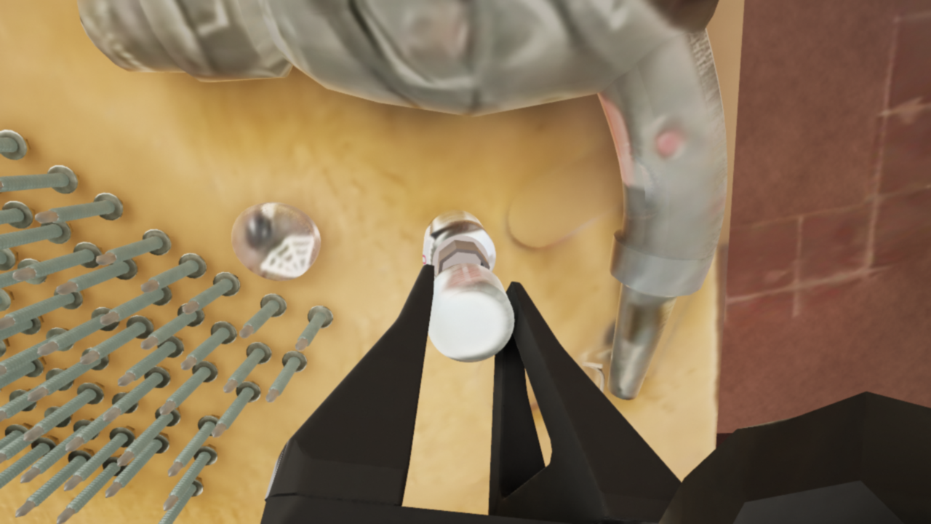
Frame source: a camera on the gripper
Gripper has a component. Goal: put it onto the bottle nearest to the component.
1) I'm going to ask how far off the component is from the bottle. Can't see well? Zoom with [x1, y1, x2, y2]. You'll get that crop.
[370, 190, 540, 360]
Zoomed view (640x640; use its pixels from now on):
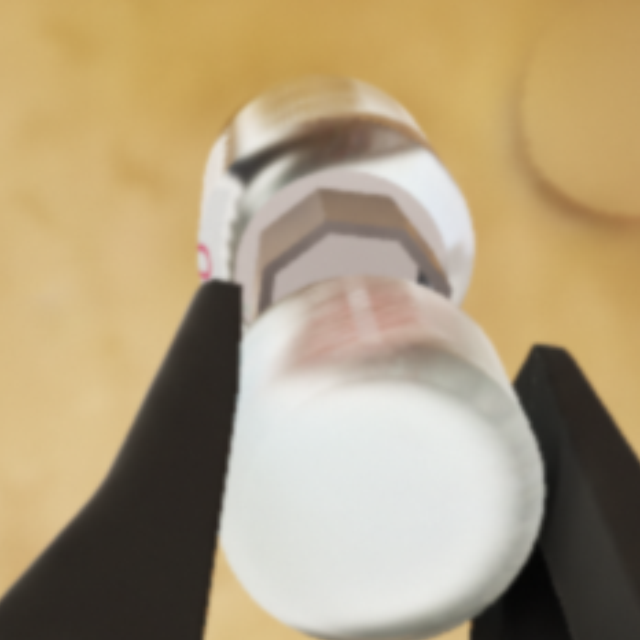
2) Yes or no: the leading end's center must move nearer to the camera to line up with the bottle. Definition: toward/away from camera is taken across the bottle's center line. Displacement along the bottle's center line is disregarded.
yes
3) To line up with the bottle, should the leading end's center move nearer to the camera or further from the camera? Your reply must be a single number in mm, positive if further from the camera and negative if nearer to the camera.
-1
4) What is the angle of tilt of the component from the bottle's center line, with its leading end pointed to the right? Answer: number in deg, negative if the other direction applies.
-0.4
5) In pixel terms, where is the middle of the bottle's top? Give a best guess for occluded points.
[352, 316]
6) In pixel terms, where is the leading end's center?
[361, 417]
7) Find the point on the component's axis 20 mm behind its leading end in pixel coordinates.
[383, 507]
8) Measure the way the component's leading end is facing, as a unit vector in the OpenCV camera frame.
[-0.08, -0.26, 0.96]
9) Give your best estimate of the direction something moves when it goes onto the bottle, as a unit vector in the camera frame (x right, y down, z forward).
[-0.08, -0.26, 0.96]
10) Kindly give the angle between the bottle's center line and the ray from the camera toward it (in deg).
17.4 degrees
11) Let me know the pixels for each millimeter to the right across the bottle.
9.4
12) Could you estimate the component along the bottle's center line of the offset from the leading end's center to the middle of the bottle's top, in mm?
26 mm
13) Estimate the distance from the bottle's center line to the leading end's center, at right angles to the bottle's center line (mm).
2 mm
